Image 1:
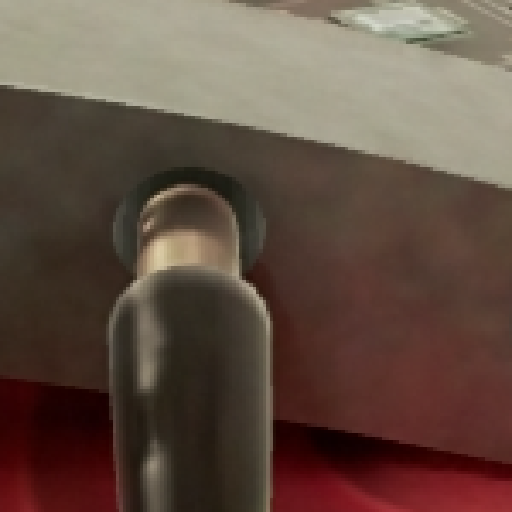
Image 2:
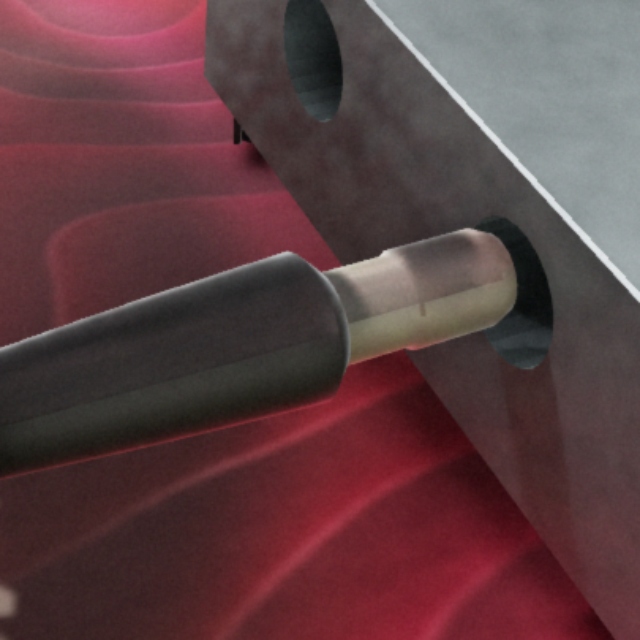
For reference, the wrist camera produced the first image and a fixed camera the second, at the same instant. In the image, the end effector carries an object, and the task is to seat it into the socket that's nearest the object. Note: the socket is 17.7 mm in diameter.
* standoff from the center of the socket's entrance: 2 mm
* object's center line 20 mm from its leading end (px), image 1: (187, 312)
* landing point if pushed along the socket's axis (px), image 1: (187, 211)
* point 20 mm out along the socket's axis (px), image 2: (350, 337)
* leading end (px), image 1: (187, 219)
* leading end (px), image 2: (494, 273)
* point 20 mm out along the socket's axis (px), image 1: (189, 325)
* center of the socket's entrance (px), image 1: (189, 233)
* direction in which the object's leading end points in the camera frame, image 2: [0.88, -0.25, 0.41]
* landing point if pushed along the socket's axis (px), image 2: (508, 269)
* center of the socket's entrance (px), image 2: (508, 292)

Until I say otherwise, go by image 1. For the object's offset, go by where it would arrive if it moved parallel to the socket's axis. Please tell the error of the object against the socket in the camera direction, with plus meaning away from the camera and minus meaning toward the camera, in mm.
-3 mm

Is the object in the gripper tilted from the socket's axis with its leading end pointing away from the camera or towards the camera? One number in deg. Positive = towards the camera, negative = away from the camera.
0

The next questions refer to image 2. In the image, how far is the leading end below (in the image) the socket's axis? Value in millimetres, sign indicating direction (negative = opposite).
-3

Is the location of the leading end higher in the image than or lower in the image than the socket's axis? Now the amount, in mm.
3 mm higher
